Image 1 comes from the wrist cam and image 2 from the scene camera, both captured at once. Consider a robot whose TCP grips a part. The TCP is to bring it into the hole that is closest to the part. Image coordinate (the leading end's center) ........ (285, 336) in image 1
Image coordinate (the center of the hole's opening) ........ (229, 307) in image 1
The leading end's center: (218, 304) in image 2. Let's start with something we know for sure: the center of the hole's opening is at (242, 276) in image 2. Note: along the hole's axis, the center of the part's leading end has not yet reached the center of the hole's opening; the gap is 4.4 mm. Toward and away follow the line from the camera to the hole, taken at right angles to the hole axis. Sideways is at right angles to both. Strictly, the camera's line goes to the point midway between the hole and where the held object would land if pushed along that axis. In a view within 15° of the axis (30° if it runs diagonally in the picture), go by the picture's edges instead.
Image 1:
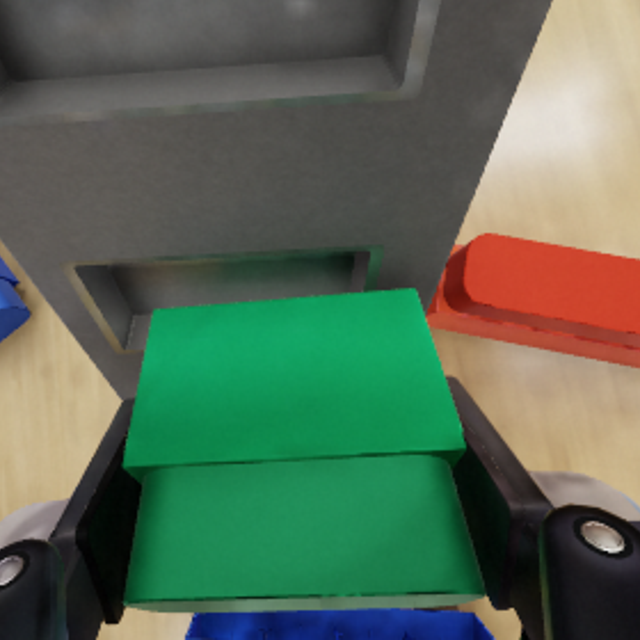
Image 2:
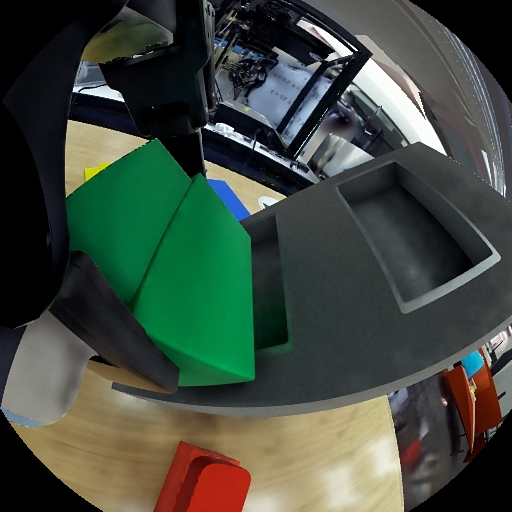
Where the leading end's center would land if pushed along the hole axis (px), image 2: (224, 309)

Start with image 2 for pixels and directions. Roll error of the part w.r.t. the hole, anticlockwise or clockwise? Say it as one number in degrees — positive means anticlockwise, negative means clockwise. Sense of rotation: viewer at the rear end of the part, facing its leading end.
2.7
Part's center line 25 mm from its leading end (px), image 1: (290, 425)
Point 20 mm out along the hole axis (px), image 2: (212, 245)
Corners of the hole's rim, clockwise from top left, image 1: (72, 266), (371, 250), (354, 340), (124, 350)
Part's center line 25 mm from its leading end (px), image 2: (170, 264)
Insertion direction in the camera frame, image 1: [-0.01, -0.79, 0.62]
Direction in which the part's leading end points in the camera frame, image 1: [-0.01, -0.78, 0.63]
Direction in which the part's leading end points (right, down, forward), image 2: [0.50, 0.62, 0.60]
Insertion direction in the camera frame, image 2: [0.52, 0.62, 0.59]
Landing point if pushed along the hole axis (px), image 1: (285, 323)
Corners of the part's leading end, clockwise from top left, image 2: (200, 262), (251, 236), (255, 380), (179, 386)
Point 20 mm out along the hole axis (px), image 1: (226, 376)

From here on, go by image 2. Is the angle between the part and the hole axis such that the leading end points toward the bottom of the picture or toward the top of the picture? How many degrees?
0.7 degrees down

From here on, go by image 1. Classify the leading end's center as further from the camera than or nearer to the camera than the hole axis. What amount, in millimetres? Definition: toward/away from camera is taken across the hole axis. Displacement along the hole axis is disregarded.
6.7 mm further

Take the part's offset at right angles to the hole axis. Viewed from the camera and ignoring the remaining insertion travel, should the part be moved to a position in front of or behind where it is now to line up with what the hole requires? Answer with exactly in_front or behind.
in_front
